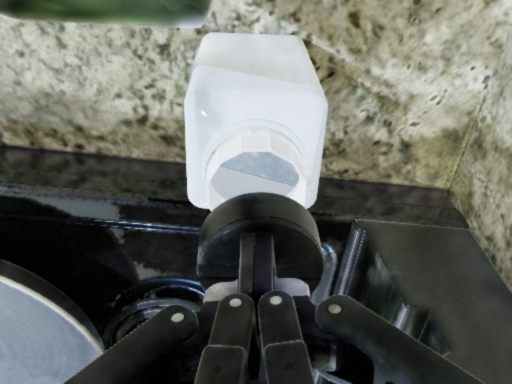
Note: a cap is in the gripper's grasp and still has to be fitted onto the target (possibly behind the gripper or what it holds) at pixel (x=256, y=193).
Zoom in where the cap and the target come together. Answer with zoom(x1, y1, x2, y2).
zoom(130, 20, 390, 280)
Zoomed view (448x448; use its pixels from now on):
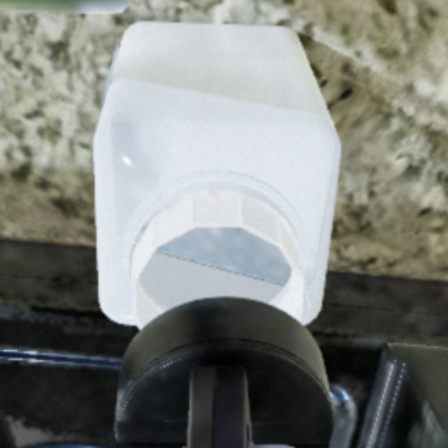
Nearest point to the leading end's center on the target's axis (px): (218, 334)
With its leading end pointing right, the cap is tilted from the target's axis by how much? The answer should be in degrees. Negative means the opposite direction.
-0.6
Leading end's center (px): (222, 378)
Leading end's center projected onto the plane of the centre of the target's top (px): (220, 342)
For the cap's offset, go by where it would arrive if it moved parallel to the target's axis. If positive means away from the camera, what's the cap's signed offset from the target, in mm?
+14 mm
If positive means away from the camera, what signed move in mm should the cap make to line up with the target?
-14 mm
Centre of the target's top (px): (217, 299)
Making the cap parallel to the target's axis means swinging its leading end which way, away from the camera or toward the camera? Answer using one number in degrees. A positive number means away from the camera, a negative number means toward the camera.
3.5
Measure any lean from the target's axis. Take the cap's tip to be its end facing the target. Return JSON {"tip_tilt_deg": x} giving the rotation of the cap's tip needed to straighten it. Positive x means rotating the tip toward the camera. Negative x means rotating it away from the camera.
{"tip_tilt_deg": -3.5}
